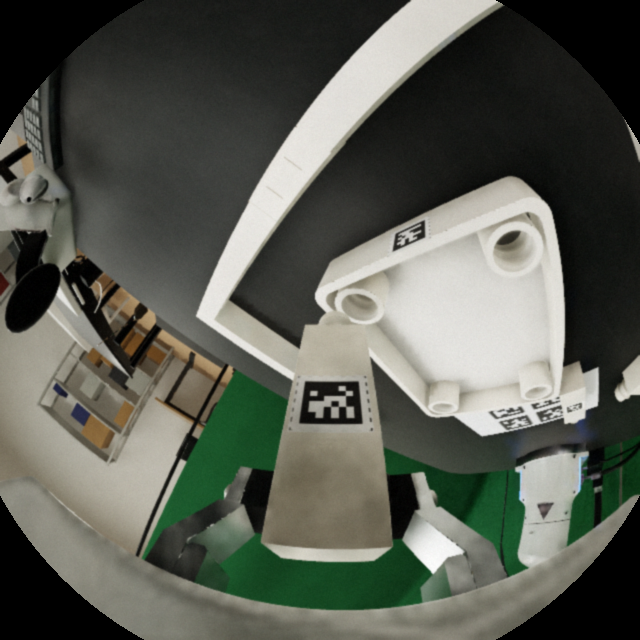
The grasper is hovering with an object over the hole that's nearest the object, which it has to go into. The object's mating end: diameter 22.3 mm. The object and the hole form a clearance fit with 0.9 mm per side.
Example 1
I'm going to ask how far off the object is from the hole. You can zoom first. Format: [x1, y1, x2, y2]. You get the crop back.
[200, 220, 420, 440]
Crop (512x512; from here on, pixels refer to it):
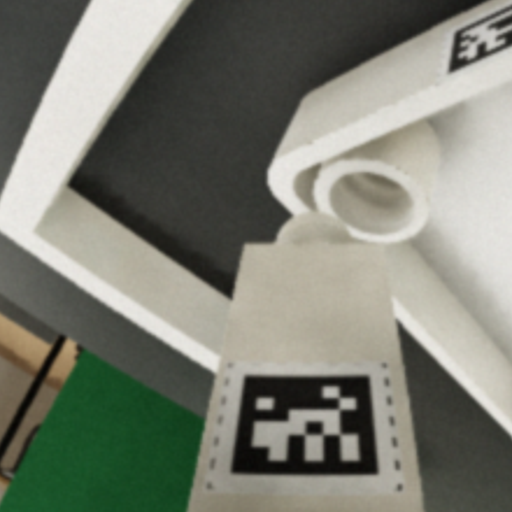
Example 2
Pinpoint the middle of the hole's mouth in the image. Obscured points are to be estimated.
[371, 204]
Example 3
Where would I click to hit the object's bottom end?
[314, 243]
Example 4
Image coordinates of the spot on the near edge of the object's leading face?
[321, 210]
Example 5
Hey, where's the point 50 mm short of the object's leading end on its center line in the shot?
[312, 371]
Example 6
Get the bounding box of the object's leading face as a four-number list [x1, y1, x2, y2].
[277, 209, 352, 274]
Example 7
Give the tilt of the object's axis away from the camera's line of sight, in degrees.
30°
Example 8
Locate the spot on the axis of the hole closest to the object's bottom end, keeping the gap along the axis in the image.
[358, 246]
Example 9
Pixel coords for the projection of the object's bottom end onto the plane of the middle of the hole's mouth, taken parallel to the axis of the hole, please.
[329, 202]
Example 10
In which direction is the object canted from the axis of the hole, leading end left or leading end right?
left
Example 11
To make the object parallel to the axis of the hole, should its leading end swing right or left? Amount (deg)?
right, 10°
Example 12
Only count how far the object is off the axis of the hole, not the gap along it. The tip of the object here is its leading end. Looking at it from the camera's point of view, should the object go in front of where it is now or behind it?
front
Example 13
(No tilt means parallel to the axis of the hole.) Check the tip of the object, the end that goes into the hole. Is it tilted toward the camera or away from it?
Away from it
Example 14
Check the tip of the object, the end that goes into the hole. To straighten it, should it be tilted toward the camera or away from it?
Toward the camera
